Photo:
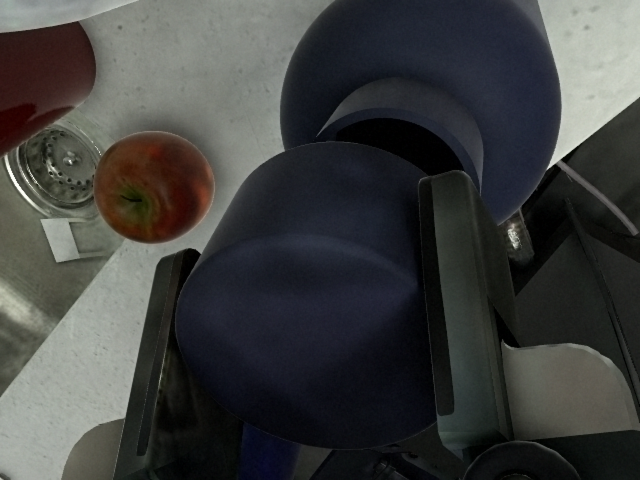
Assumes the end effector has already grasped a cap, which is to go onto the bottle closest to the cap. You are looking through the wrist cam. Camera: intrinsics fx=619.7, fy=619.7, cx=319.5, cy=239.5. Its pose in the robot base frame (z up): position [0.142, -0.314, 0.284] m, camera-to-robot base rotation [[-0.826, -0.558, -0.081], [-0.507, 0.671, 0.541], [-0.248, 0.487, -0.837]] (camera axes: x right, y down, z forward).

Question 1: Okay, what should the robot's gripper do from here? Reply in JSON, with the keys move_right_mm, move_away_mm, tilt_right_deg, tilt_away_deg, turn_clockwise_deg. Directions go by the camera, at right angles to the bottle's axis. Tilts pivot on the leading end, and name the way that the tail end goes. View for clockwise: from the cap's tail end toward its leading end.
{"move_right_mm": 3.7, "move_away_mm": -3.0, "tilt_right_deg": -5, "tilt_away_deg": -4, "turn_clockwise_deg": 0}

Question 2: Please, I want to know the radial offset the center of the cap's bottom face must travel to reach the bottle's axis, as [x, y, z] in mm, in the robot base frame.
[-2.9, -3.9, 0.0]

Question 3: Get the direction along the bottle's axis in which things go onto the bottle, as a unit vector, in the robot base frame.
[0.00, 0.00, -1.00]

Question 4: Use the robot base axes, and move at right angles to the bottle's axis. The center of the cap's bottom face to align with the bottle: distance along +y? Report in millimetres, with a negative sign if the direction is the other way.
-3.9

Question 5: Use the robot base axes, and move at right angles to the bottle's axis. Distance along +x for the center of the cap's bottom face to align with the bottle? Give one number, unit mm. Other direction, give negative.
-2.9

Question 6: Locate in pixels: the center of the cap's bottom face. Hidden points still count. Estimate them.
(344, 247)

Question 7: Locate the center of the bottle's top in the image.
(386, 196)

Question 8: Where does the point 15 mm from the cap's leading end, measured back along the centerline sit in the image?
(329, 302)

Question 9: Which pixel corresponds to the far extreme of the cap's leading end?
(312, 326)

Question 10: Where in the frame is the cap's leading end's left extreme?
(231, 208)

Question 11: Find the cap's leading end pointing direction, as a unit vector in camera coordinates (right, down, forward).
[0.19, -0.58, 0.80]

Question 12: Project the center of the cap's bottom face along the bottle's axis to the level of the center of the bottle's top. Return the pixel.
(363, 202)

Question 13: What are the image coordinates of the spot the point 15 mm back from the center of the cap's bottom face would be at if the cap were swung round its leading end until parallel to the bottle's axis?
(323, 294)

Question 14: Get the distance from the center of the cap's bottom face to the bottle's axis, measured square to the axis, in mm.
4.8
